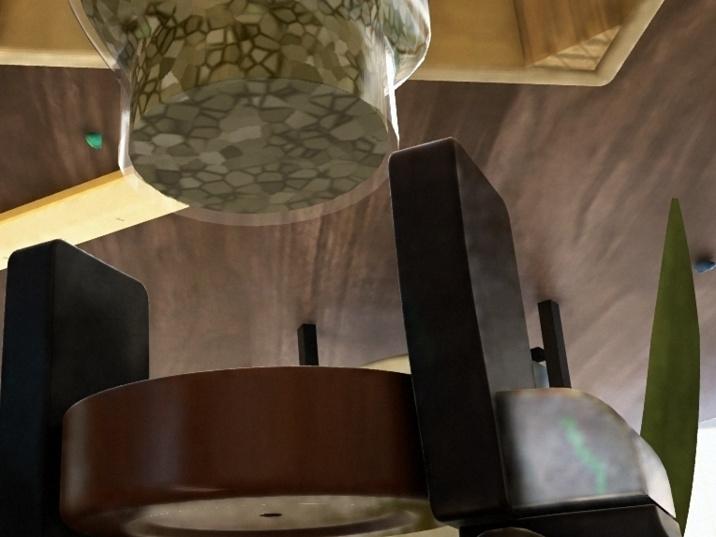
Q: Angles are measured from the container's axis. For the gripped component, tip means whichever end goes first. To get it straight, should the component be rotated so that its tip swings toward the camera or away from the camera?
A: Away from the camera

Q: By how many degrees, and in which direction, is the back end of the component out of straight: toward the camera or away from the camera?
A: 6°, away from the camera

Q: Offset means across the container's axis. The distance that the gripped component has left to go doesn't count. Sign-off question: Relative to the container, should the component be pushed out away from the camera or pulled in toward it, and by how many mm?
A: Out away from the camera, 4.0 mm
